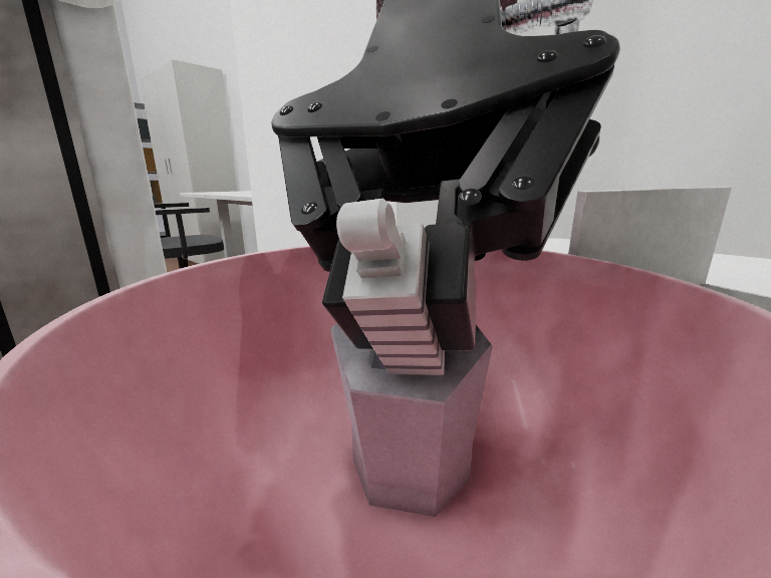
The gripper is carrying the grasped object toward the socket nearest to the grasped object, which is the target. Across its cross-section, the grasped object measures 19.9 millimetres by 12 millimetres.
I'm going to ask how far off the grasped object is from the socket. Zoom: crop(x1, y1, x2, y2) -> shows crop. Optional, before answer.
crop(160, 100, 610, 550)
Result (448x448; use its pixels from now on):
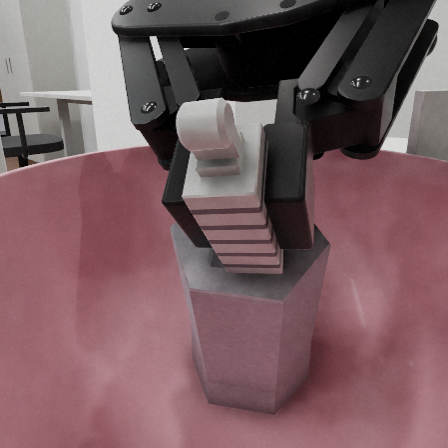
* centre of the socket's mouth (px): (246, 234)
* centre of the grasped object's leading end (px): (257, 230)
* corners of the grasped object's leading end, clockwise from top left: (235, 193), (285, 191), (282, 274), (227, 273)
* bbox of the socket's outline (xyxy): [209, 202, 278, 274]
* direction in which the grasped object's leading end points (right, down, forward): [0.28, 0.51, 0.81]
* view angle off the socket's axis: 43°
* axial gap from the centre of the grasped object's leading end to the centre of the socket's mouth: 4.9 mm
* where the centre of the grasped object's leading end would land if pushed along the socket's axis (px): (257, 244)
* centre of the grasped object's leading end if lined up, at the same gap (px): (246, 220)
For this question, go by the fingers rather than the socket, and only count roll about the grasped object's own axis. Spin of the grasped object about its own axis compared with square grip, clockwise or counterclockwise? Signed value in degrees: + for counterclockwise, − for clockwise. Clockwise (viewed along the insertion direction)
1
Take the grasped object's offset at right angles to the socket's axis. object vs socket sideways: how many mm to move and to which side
2.5 mm, left
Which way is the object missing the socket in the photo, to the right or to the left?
It's missing it to the right.
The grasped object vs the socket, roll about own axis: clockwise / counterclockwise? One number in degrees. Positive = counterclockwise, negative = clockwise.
1
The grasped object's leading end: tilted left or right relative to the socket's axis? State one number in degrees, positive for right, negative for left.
12
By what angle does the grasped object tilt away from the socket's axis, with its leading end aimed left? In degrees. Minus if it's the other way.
-12
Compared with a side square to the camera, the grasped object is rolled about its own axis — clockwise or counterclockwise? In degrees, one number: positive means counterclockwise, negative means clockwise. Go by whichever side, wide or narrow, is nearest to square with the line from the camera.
-27
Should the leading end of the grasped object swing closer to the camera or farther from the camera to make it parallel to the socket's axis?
closer
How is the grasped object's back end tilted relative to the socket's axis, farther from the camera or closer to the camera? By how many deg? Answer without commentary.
closer, 18°
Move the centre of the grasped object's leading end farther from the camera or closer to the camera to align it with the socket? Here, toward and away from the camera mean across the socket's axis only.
farther
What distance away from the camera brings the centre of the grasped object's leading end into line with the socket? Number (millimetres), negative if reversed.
3.3
